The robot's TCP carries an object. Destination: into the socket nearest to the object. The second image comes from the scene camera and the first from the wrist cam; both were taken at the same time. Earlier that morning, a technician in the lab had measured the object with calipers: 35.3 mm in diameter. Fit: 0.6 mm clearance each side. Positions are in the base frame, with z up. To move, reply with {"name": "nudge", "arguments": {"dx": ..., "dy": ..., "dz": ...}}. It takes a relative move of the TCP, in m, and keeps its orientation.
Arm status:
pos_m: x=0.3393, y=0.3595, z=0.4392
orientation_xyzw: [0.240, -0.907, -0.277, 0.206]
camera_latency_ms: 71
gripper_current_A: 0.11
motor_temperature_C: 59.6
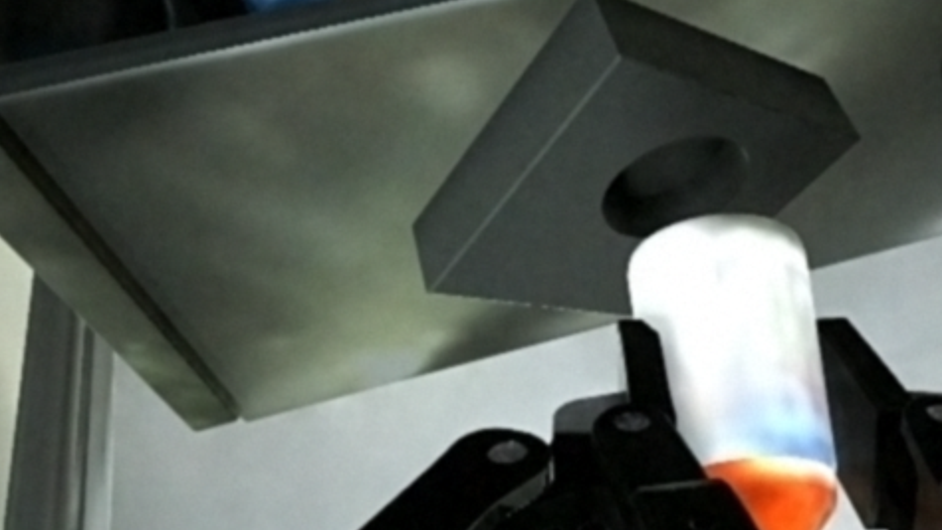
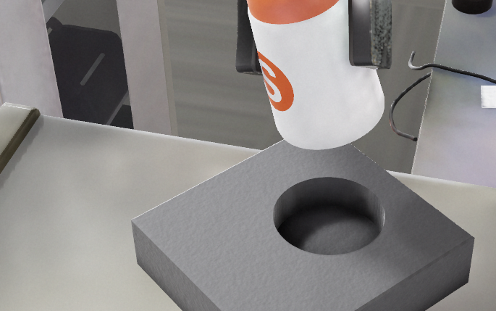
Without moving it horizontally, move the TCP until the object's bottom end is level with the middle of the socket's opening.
{"name": "nudge", "arguments": {"dx": 0.0000, "dy": 0.0000, "dz": -0.0294}}

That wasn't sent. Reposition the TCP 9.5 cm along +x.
{"name": "nudge", "arguments": {"dx": 0.0950, "dy": 0.0000, "dz": 0.0000}}
